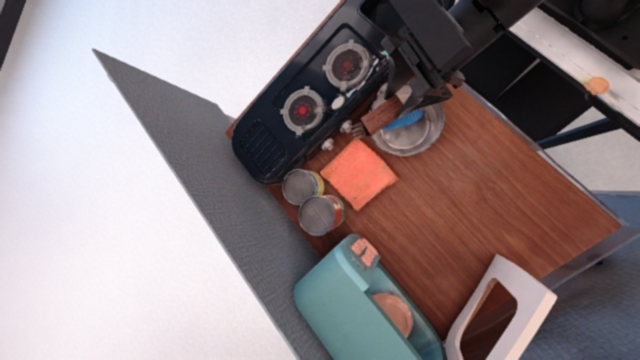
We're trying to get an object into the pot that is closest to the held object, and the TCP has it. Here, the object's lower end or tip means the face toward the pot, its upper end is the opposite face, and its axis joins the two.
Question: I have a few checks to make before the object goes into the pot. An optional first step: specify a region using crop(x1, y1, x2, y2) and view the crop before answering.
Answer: crop(280, 10, 490, 220)
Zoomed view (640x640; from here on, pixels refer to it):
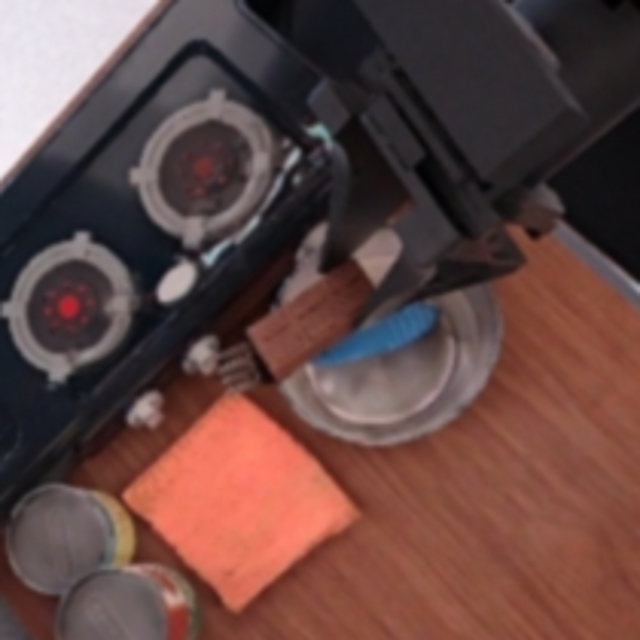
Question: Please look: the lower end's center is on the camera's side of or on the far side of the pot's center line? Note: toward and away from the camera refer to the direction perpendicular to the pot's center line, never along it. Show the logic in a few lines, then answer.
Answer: Lower end at x=315, y=320, pot at x=378, y=333
Gap along the axis ≈ 13.2 mm
Pushed straight in, it lands at x=317, y=327
Its miss has a component of 18.3 px away from the camera
Scale that way ≈ 1.82 px/mm
Offset = 18.3 / 1.82 = 10.1 mm
=> far side
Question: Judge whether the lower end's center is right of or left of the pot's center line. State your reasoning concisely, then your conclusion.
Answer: Lower end at x=315, y=320, pot at x=378, y=333
Gap along the axis ≈ 13.2 mm
Pushed straight in, it lands at x=317, y=327
Its miss has a component of 60.4 px left
Scale that way ≈ 1.95 px/mm
Offset = 60.4 / 1.95 = 31.0 mm
=> left
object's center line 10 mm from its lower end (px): x=313, y=314
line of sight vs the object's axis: 18°
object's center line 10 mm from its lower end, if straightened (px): x=314, y=315
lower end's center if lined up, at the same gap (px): x=379, y=327
